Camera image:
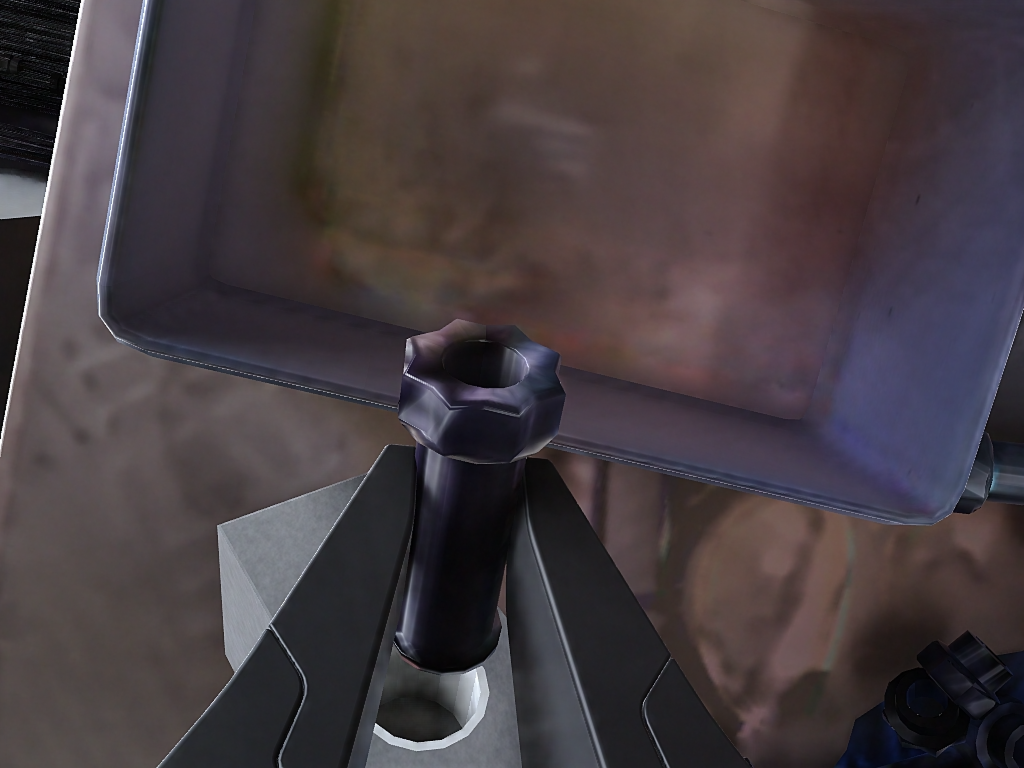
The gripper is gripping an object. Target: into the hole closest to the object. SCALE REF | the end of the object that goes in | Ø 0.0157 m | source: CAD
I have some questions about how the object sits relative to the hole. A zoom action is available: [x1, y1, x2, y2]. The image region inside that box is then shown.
[170, 148, 790, 768]
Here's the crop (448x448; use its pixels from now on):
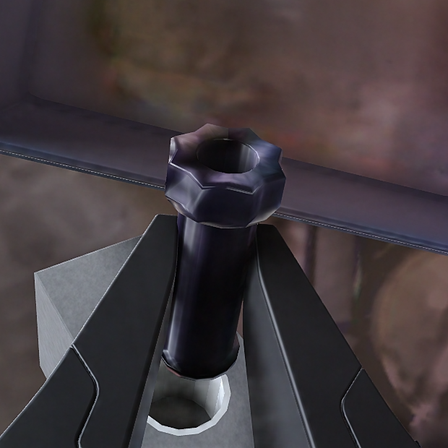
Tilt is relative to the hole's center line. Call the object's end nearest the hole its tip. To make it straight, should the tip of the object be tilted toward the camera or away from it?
The tip should be tilted 6° away from the camera.
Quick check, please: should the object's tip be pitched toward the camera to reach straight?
No
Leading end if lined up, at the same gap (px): (189, 337)
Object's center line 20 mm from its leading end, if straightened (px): (209, 282)
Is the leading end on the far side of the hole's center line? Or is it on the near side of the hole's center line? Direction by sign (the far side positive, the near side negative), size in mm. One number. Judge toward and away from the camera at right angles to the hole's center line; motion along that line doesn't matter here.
-2
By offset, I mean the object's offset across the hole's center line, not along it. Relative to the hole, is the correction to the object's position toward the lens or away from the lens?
Away from the lens
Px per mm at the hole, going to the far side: 4.2
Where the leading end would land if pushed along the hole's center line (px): (188, 401)
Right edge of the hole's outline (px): (224, 396)
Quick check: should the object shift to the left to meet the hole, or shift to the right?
It should shift to the left.
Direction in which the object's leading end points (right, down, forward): [-0.14, 0.81, 0.57]
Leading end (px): (197, 349)
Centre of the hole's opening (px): (181, 389)
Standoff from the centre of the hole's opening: 18 mm
